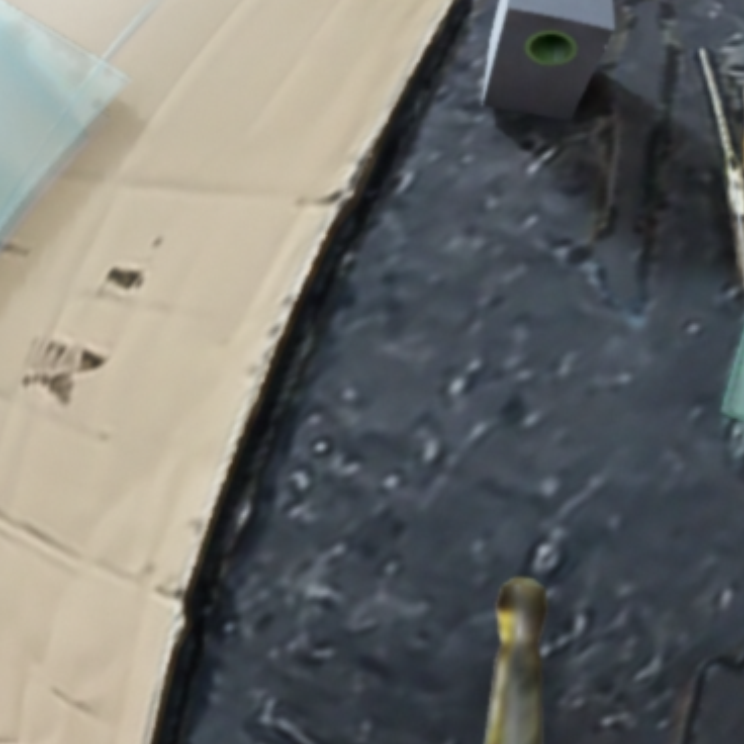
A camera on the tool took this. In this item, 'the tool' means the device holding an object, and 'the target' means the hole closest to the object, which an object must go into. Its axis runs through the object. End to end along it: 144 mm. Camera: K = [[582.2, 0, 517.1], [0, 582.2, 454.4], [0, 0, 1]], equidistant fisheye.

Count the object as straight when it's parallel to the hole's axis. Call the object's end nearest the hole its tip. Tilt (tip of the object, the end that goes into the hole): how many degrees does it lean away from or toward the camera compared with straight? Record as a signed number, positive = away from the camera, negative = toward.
10°

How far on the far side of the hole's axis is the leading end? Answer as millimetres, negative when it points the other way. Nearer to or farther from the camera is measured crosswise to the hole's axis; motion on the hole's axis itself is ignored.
-0.7

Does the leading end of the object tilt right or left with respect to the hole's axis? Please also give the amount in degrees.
right, 1°

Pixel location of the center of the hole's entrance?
(550, 48)

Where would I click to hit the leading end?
(524, 578)

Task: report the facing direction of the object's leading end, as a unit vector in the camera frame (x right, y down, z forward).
[0.07, -0.95, 0.30]

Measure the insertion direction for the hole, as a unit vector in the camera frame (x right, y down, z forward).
[0.05, -0.99, 0.13]

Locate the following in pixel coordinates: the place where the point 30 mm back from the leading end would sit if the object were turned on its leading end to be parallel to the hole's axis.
(516, 713)

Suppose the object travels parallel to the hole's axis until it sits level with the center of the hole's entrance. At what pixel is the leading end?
(549, 46)
